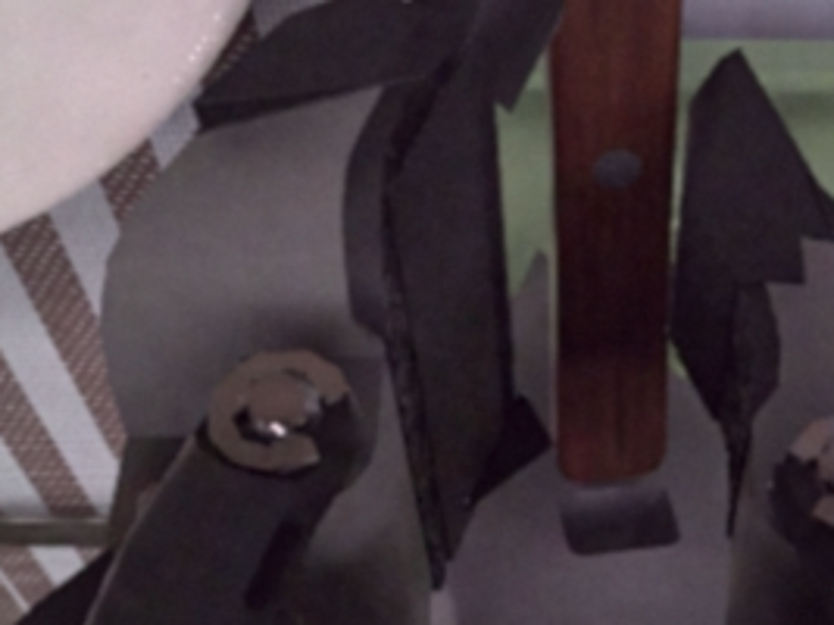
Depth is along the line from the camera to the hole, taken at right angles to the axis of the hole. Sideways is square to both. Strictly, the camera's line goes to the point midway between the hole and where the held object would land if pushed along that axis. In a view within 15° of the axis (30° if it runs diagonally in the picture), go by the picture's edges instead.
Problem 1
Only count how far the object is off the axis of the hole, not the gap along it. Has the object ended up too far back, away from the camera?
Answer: Yes

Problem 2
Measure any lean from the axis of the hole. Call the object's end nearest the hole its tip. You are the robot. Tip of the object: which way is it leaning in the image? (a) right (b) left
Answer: a

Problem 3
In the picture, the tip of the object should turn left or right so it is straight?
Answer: left

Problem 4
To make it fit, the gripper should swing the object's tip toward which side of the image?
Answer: Left

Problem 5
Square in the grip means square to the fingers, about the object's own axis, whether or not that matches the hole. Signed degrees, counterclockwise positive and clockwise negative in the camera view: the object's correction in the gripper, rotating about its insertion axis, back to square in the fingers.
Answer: -9°

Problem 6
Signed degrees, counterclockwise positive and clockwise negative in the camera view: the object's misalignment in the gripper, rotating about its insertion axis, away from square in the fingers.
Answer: 9°

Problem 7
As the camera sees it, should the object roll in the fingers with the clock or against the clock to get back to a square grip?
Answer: with the clock

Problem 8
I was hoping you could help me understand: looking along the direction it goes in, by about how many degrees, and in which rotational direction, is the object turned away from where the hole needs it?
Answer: 7° clockwise

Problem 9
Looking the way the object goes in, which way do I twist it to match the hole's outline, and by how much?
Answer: Counterclockwise, 7°

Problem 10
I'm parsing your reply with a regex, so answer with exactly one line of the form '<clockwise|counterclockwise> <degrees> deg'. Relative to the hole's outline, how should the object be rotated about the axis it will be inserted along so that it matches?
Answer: counterclockwise 7 deg

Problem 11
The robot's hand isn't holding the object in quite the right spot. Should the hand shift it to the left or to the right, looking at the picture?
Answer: It should shift it to the right.
